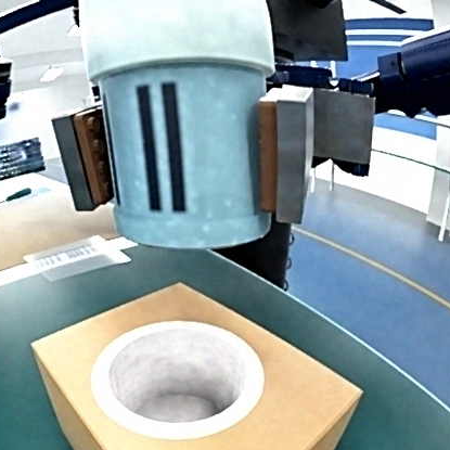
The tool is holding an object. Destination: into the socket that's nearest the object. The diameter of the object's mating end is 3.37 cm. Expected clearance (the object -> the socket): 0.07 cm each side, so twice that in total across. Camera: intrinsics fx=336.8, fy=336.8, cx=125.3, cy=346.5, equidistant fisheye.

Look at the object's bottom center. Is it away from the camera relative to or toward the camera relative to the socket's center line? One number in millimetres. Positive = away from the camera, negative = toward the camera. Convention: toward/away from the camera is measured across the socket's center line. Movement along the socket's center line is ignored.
9.3

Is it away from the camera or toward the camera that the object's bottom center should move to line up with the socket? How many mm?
9.3 mm toward

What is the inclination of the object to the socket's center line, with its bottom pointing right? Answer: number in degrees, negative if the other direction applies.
0

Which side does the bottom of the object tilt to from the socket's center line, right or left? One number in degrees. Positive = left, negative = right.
0

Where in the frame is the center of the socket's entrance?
[177, 368]

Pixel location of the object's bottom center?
[192, 223]

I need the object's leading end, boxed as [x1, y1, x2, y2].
[115, 205, 269, 251]

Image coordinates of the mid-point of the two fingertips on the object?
[173, 155]

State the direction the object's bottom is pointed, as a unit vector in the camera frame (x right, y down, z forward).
[0.12, 0.79, 0.60]
